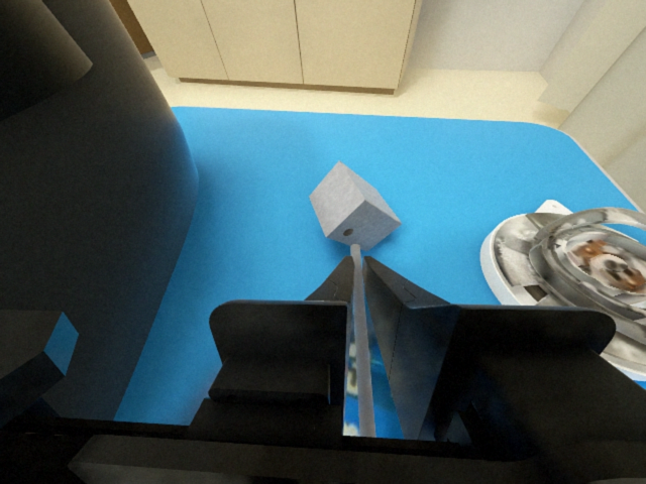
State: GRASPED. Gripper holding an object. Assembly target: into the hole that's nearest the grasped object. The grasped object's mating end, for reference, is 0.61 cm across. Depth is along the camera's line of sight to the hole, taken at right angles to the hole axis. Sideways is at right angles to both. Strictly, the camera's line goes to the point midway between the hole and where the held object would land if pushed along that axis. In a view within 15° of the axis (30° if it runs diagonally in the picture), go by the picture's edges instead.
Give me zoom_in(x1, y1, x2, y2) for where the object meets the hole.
zoom_in(310, 190, 420, 300)
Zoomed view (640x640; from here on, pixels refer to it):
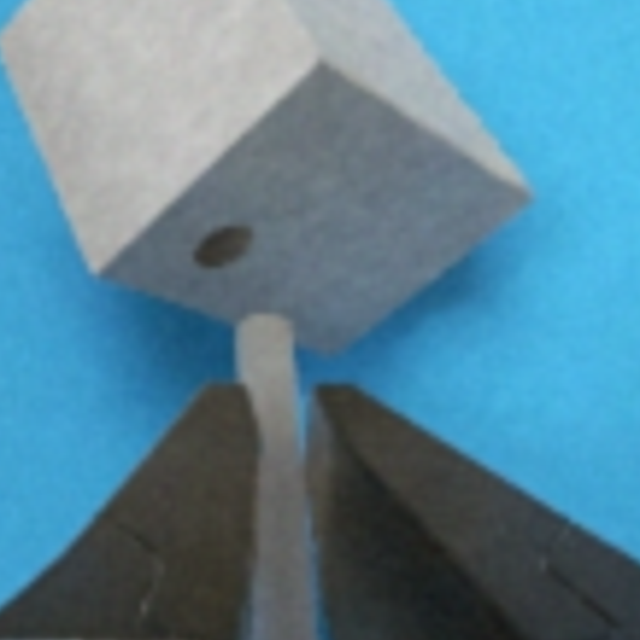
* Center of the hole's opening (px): x=224, y=247
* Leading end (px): x=263, y=326
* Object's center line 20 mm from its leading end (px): x=275, y=494
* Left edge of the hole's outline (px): x=195, y=261
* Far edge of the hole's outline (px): x=232, y=263
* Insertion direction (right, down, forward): [-0.30, -0.76, 0.58]
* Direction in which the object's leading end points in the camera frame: [0.03, -0.82, 0.57]
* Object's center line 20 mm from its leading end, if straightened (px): x=343, y=481
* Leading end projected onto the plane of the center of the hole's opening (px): x=232, y=266
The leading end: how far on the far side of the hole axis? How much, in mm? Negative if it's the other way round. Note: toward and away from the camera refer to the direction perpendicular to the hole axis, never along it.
+4.2
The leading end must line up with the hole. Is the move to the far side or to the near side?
Near side
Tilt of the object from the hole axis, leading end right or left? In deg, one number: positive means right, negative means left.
+19
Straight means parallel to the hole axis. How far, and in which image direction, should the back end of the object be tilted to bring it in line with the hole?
19° to the right
